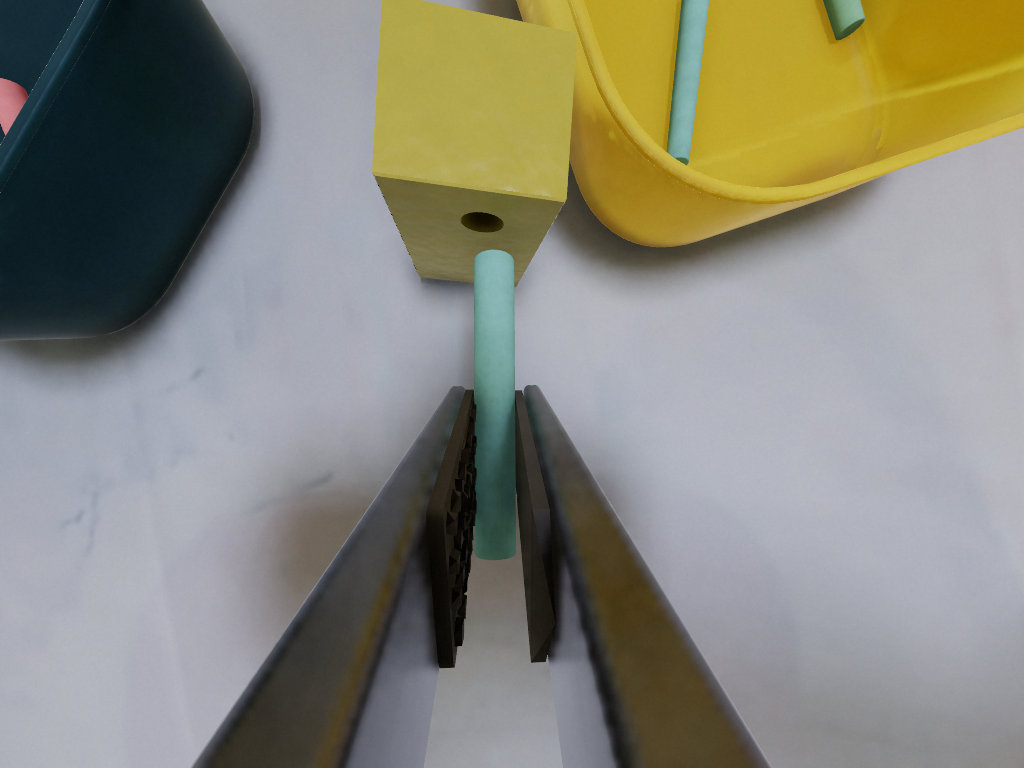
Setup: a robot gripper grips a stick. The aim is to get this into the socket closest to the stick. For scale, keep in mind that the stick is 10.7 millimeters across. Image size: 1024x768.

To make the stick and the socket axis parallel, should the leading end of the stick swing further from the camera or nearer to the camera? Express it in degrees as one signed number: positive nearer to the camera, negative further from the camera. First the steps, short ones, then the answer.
If it were straight, the stick would be seen about 71° from end-on
It's seen about 58° from end-on
Its rear end leans 71 - 58 = 13° nearer to the camera, so its leading end points further from the camera
=> +13
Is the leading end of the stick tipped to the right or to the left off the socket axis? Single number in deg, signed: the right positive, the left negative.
-3
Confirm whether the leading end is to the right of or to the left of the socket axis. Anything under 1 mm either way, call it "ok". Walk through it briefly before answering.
Leading end at (494, 260), socket at (482, 222)
Gap along the axis ≈ 9.0 mm
Pushed straight in, it lands at (496, 227)
Its miss has a component of 14.1 px to the right
Scale that way ≈ 3.78 px/mm
Offset = 14.1 / 3.78 = 3.7 mm
=> right
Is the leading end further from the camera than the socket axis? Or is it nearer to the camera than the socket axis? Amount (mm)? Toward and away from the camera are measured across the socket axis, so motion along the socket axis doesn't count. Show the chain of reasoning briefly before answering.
Leading end at (494, 260), socket at (482, 222)
Gap along the axis ≈ 9.0 mm
Pushed straight in, it lands at (496, 227)
Its miss has a component of 2.7 px further from the camera
Scale that way ≈ 1.7 px/mm
Offset = 2.7 / 1.7 = 1.6 mm
=> further, 1.6 mm
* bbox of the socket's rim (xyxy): [460, 212, 503, 232]
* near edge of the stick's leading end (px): (494, 248)
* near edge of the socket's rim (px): (482, 212)
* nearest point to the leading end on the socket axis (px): (480, 257)
